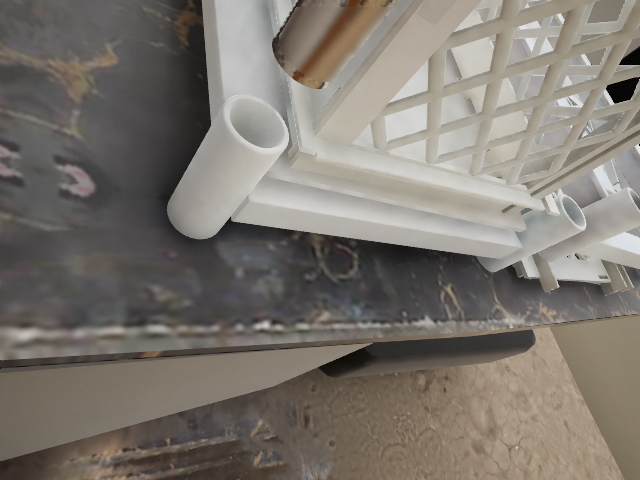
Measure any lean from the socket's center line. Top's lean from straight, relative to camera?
3° toward the camera.
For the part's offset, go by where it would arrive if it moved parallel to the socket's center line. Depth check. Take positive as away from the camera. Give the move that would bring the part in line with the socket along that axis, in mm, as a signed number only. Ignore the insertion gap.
+6.4
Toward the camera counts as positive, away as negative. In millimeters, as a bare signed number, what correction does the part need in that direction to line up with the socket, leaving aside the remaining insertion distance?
-6.4
